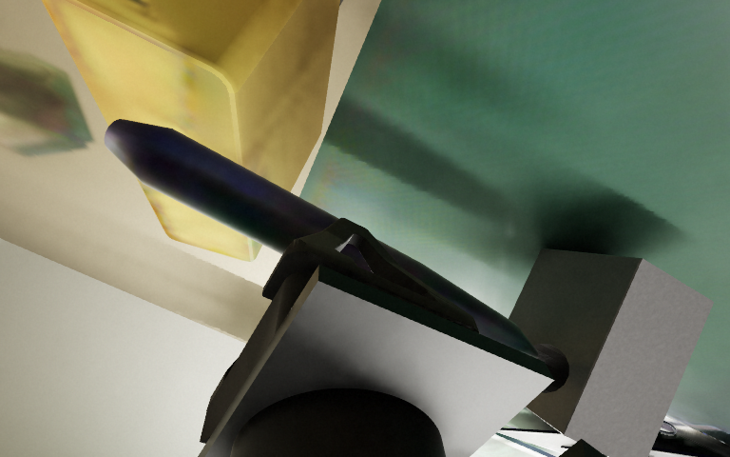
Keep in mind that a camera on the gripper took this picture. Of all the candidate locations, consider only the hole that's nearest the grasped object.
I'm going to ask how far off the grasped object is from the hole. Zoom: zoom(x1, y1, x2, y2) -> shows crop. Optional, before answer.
zoom(450, 290, 590, 430)
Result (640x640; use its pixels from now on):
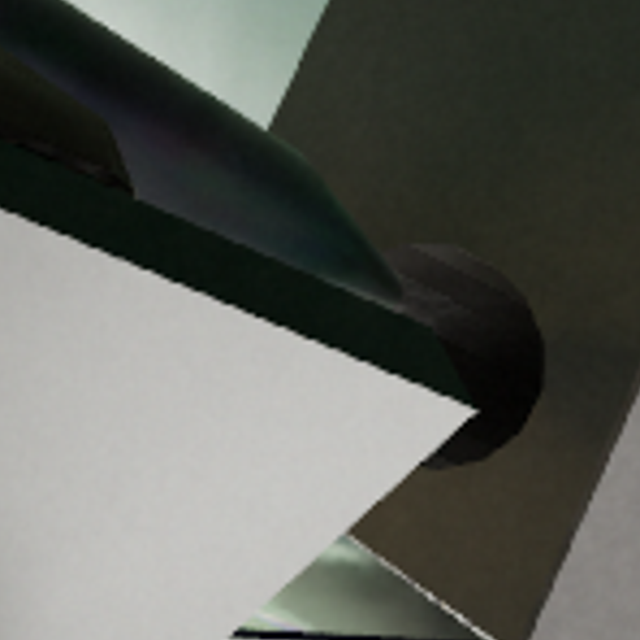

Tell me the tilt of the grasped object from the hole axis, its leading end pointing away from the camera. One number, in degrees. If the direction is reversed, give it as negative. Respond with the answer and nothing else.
-1

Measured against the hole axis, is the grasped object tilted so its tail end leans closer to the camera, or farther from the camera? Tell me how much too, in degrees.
farther, 1°

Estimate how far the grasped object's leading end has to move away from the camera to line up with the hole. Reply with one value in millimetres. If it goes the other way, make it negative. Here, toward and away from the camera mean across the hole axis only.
-2

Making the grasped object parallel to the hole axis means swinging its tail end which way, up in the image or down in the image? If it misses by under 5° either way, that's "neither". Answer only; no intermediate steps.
neither

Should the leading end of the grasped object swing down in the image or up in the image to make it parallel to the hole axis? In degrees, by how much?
0°

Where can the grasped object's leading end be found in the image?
(381, 289)

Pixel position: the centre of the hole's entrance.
(421, 351)

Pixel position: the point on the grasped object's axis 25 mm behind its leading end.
(210, 199)

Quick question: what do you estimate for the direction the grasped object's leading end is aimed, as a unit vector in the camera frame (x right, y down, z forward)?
[0.87, 0.47, 0.18]

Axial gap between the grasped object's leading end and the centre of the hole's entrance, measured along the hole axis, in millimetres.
7 mm

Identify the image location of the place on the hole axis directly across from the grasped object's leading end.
(377, 328)

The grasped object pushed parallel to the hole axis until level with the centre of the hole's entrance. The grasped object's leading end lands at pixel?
(425, 311)

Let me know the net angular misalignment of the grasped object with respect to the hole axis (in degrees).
1°
